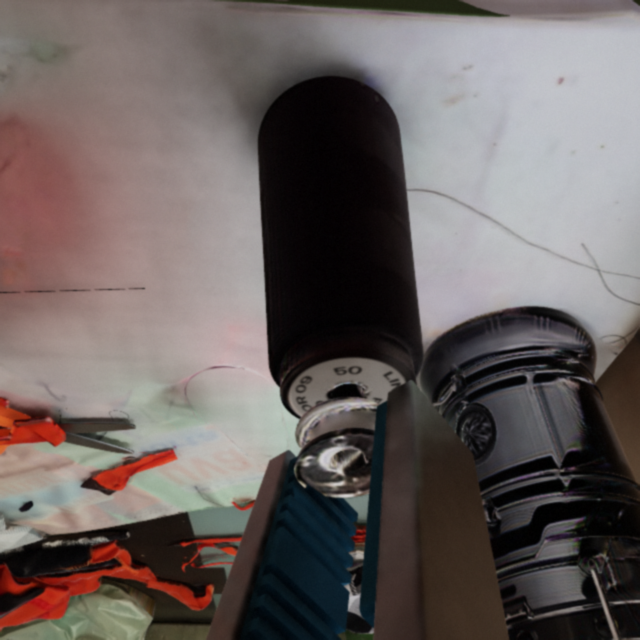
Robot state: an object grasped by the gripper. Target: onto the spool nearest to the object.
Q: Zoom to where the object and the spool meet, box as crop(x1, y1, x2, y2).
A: crop(230, 300, 490, 560)
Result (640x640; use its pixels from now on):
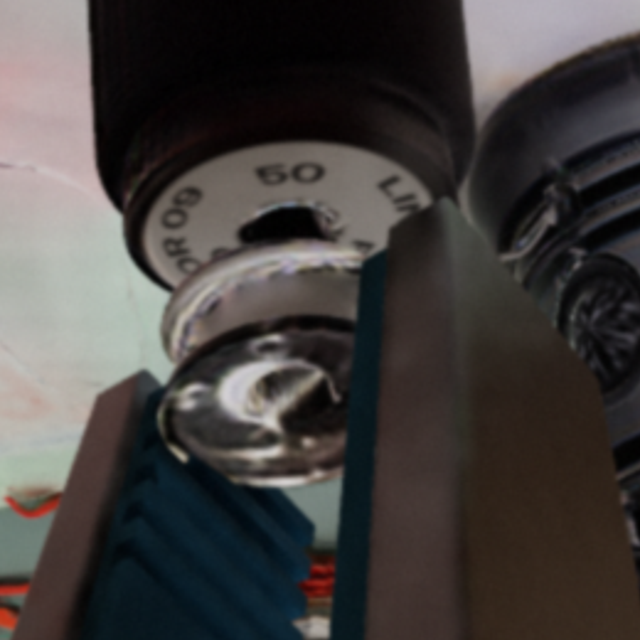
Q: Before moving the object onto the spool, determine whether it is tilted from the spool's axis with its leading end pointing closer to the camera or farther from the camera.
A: Farther
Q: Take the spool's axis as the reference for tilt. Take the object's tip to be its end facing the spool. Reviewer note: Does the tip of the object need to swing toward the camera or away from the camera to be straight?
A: The tip needs to swing 8° toward the camera.
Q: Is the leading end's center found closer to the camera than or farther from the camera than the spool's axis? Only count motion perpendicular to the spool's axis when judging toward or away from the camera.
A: Closer
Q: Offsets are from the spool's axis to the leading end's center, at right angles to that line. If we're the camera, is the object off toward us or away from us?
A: toward us
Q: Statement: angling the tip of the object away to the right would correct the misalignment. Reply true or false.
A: true
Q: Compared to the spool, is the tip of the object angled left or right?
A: Left.
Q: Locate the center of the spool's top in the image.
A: [291, 230]
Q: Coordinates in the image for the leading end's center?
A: [281, 318]
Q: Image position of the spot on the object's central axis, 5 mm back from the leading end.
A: [287, 365]
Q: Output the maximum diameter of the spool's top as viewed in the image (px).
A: 338 px
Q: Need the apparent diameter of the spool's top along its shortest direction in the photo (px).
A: 191 px
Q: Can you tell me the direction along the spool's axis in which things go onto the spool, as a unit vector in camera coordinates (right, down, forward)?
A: [-0.02, -0.75, 0.67]
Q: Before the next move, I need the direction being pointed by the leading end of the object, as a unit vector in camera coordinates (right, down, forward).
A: [-0.07, -0.65, 0.76]
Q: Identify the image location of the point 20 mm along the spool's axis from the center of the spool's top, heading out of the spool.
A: [304, 427]
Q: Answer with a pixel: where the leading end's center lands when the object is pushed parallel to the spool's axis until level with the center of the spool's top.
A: [275, 209]
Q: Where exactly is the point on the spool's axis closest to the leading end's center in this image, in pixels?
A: [298, 338]
